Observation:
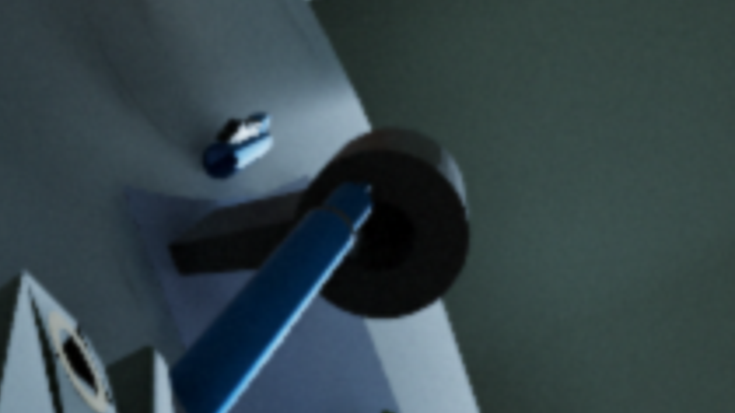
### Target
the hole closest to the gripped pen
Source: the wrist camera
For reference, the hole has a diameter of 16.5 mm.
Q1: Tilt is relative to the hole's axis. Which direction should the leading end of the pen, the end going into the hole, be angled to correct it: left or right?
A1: left
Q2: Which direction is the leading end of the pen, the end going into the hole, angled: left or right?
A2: right
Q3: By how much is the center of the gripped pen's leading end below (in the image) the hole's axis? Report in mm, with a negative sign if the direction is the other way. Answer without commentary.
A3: -12.7
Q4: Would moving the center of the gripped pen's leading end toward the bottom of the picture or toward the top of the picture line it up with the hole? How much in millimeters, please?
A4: down, 12.7 mm
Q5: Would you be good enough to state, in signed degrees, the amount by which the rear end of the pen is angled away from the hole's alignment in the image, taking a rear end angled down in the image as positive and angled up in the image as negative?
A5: +15°
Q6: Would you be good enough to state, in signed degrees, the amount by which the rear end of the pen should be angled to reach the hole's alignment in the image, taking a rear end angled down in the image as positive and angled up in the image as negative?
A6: -15°
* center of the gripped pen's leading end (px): (365, 184)
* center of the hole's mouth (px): (378, 237)
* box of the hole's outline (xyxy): [342, 201, 415, 271]
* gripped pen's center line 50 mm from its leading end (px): (274, 297)
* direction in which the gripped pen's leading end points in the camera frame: [0.44, -0.47, 0.76]
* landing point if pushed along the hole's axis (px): (367, 182)
